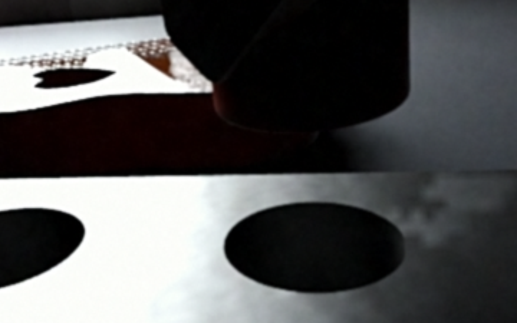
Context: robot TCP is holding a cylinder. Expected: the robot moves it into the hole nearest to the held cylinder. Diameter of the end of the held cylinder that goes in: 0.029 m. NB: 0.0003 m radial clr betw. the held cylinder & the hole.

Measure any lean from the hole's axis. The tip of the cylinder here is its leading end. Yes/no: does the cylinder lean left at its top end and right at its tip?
yes
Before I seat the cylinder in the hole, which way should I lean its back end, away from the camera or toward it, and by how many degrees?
Away from the camera, by 1.9 degrees.
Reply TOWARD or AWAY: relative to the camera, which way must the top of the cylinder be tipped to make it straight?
AWAY
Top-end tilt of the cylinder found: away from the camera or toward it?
The top end is tilted 1.9° toward the camera.
